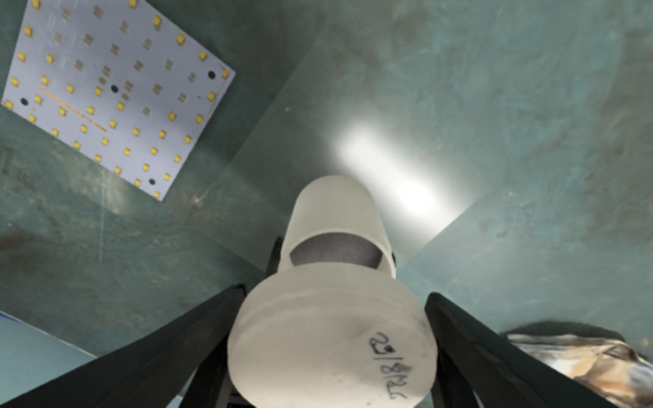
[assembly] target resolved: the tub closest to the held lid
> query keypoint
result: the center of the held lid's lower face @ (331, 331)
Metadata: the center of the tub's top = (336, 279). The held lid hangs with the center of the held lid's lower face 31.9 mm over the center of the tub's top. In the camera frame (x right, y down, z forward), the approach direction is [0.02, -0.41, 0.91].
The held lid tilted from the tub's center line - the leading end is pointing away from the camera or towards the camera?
towards

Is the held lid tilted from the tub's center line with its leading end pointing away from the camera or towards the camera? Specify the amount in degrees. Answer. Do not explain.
towards, 5°

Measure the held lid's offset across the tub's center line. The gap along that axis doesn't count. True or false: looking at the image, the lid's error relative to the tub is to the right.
False

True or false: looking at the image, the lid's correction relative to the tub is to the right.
True

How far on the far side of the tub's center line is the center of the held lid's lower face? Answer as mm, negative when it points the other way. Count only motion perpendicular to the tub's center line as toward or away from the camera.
-4.5
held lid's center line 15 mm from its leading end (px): (331, 377)
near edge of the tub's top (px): (336, 227)
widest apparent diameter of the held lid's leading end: 187 px
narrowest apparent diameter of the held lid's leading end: 123 px
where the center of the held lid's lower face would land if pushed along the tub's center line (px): (331, 271)
